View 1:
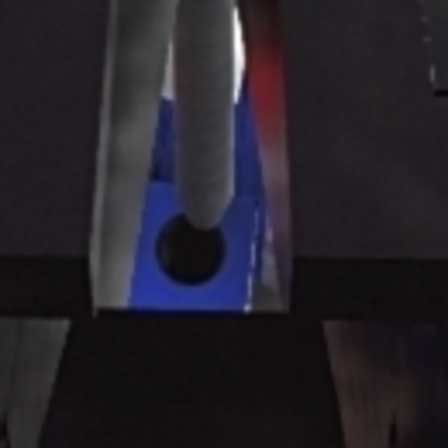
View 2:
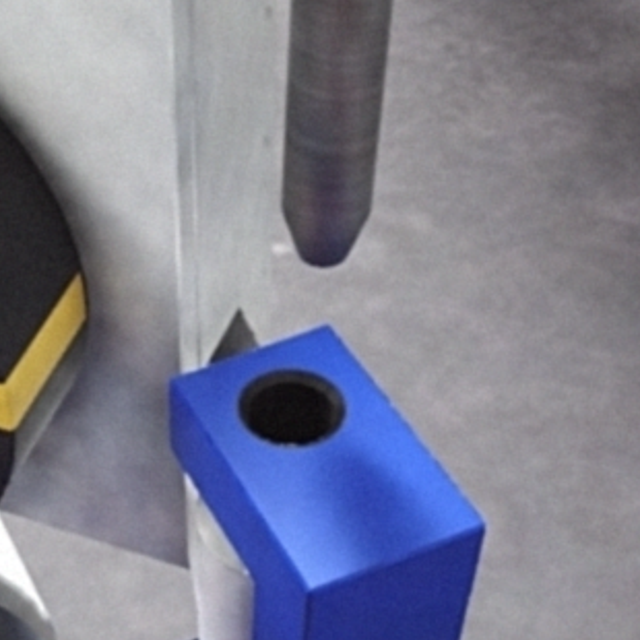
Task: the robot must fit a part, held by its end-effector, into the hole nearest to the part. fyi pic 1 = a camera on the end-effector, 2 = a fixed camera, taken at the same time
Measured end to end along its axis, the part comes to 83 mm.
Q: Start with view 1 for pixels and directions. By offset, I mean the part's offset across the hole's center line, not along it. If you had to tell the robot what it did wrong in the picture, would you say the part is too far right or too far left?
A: I'd say it's too far right.

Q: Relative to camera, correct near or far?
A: Far

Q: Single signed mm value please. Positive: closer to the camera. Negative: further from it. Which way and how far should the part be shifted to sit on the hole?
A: -3.7

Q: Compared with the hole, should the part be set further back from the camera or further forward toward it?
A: Further back
